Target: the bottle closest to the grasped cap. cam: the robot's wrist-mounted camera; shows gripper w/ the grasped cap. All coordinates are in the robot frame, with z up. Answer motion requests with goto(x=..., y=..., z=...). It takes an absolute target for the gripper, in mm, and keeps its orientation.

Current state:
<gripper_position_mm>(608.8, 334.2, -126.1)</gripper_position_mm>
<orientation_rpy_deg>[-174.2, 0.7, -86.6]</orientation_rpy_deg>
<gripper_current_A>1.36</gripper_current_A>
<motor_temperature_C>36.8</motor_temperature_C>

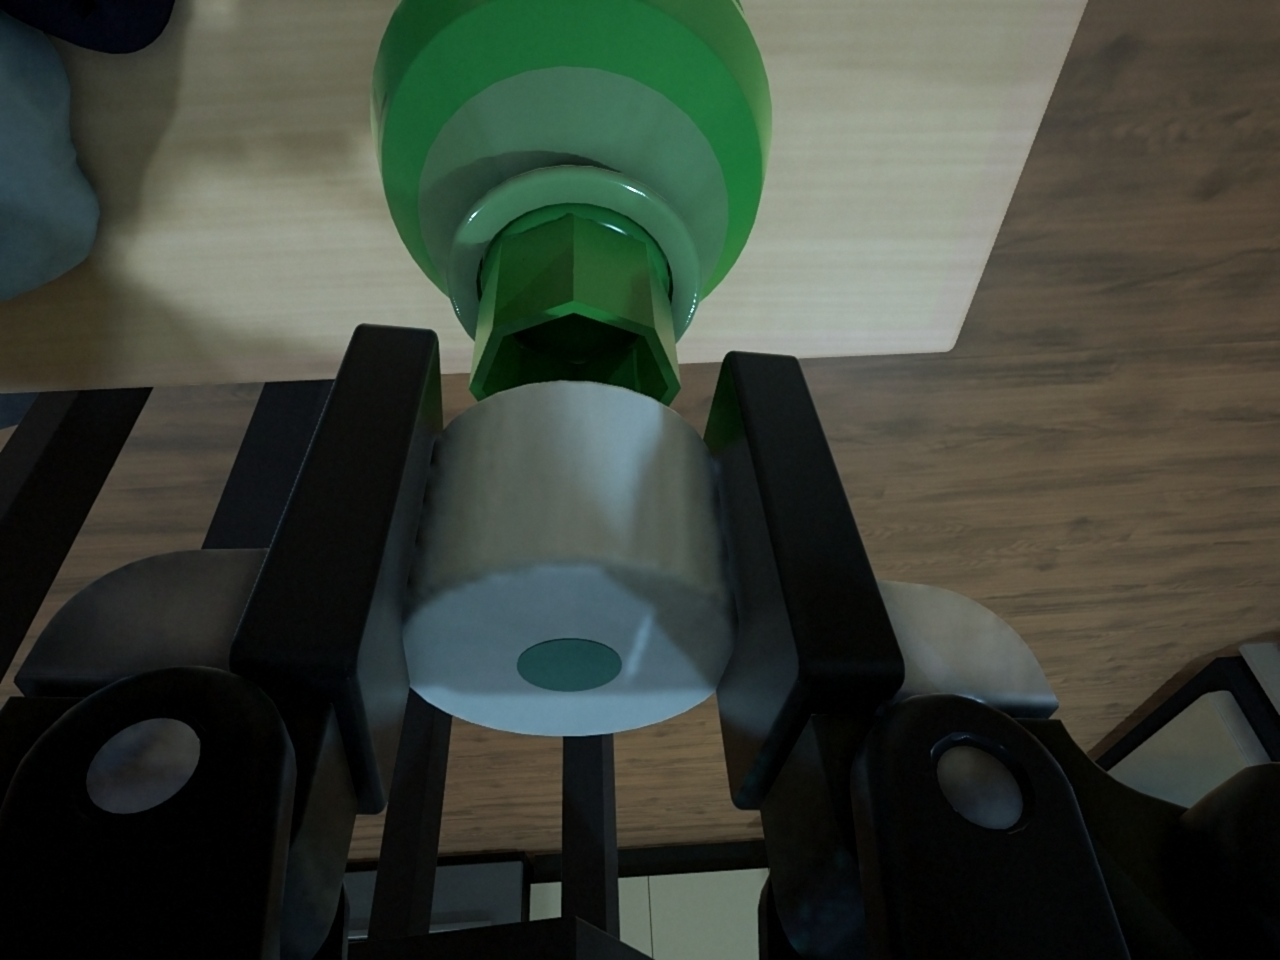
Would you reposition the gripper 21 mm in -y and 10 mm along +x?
goto(x=618.8, y=313.2, z=-126.1)
